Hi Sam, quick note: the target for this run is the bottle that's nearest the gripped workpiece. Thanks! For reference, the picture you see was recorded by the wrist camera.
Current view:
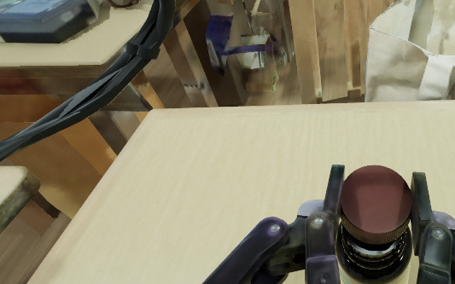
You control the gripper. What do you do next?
Swing the gripped workpiece's top 4° left, pivoting on its lower end. Shift the gripped workpiece 1 mm left and 7 mm toward the camera. Then guide it straight on.

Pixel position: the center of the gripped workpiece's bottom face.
(374, 205)

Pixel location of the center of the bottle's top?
(373, 221)

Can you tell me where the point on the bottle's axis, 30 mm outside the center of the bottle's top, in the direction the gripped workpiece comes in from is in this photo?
(372, 191)

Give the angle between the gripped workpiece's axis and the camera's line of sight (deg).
28°

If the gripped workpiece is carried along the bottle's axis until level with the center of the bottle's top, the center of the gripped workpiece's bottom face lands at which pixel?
(374, 209)

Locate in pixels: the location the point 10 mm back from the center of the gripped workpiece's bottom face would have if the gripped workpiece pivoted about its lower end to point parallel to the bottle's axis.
(374, 196)

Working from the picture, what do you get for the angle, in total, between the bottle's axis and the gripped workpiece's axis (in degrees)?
4°
